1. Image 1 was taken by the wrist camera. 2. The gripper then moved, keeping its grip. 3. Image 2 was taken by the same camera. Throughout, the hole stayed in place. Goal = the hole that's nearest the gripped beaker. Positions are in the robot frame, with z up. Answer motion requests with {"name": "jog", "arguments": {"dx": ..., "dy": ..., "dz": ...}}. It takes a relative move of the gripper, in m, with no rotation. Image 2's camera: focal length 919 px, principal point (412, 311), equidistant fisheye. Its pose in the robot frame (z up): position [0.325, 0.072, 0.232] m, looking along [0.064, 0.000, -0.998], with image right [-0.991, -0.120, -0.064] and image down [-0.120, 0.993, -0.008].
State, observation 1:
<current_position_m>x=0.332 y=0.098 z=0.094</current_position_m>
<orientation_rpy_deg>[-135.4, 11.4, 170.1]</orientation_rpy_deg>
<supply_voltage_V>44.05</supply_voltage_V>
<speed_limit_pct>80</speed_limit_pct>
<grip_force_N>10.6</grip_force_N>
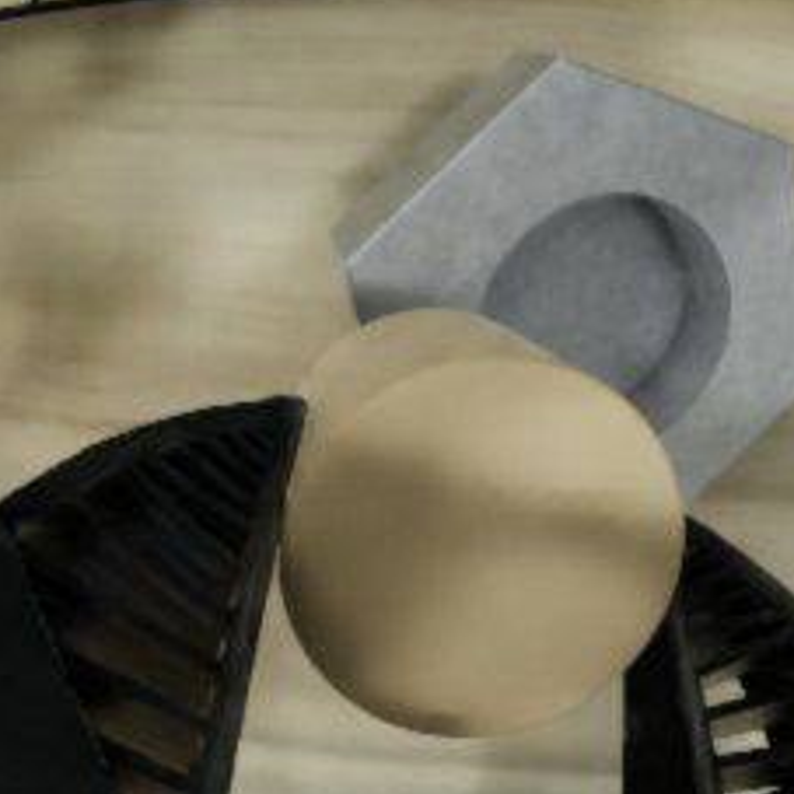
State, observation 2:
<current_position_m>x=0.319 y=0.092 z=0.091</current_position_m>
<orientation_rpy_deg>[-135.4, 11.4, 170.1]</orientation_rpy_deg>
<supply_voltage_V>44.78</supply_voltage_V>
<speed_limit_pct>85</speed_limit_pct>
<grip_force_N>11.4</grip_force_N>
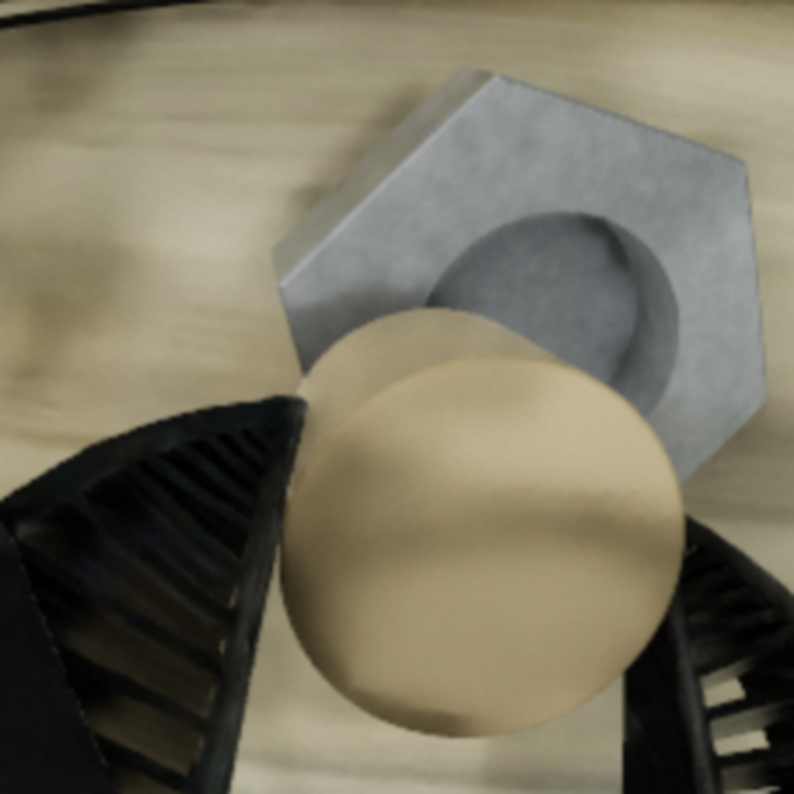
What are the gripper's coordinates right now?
x=0.319 y=0.092 z=0.091
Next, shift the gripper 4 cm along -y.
{"name": "jog", "arguments": {"dx": 0.000, "dy": -0.040, "dz": 0.000}}
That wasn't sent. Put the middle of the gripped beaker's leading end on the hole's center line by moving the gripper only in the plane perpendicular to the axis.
{"name": "jog", "arguments": {"dx": -0.028, "dy": -0.017, "dz": -0.003}}
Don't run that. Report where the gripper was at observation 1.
x=0.332 y=0.098 z=0.094
